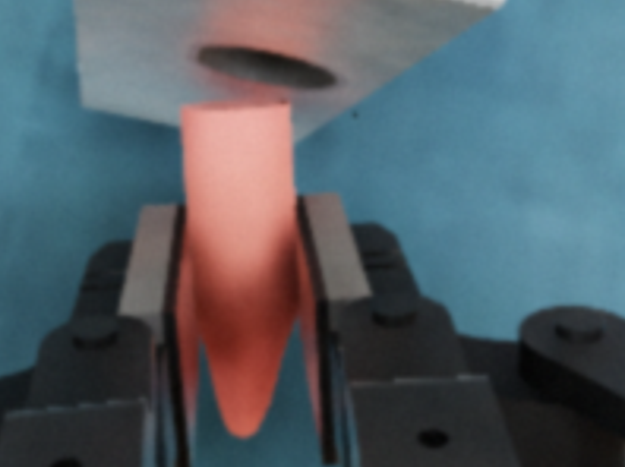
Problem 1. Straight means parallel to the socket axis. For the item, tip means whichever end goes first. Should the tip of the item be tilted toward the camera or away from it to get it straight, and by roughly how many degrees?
Away from the camera, 15.7°

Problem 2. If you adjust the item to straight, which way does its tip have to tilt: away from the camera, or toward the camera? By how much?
Away from the camera, 15.7 degrees

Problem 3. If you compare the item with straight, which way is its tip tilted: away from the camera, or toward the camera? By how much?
Toward the camera, 15.7 degrees

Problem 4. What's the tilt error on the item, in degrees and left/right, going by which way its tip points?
13.5° left

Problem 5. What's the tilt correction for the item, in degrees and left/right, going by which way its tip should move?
13.5° right

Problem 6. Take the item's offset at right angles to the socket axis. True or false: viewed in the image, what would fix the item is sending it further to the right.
True

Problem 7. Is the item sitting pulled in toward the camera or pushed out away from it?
Pushed out away from the camera, 13 mm.

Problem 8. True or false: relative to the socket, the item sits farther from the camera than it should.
True

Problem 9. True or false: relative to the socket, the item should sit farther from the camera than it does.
False
